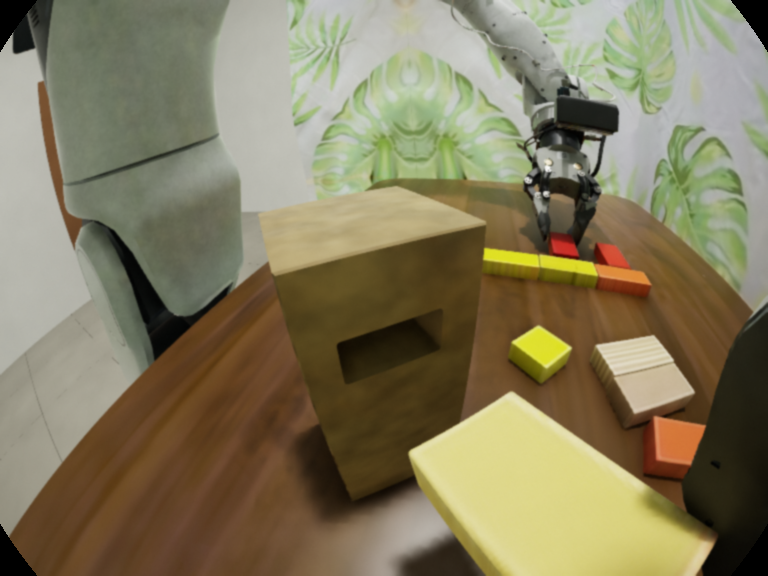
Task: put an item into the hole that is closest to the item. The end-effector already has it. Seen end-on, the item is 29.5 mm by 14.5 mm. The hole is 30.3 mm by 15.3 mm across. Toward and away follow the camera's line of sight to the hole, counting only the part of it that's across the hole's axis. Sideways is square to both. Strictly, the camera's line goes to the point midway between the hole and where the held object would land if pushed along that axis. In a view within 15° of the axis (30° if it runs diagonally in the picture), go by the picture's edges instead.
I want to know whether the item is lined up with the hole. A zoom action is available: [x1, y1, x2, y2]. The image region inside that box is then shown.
[180, 116, 640, 576]
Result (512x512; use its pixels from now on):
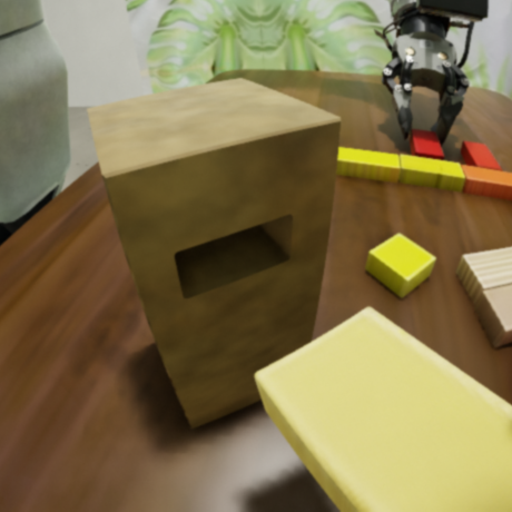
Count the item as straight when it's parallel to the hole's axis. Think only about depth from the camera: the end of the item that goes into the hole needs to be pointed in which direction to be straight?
Toward the camera
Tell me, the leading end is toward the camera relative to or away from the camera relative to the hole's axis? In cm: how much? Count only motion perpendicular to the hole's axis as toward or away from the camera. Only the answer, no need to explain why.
Away, 1.20 cm
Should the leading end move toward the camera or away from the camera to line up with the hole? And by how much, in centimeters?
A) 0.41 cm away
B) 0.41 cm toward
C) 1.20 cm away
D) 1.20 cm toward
D
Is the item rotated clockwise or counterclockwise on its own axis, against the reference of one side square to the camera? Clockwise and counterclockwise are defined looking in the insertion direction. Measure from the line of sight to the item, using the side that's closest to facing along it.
Clockwise
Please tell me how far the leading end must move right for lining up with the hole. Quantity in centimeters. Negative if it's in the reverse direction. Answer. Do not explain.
-0.01
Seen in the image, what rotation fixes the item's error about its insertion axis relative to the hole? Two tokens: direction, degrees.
clockwise 5
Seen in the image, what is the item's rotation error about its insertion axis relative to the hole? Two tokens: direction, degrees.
anticlockwise 5
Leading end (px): [317, 358]
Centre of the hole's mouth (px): [238, 257]
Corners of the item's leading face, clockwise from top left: [251, 371], [369, 303], [368, 345], [263, 409]
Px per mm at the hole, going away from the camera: 2.8
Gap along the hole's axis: 2.78 cm
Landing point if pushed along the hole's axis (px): [257, 281]
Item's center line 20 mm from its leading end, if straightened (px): [373, 427]
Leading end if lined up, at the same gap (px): [303, 341]
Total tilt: 13 degrees
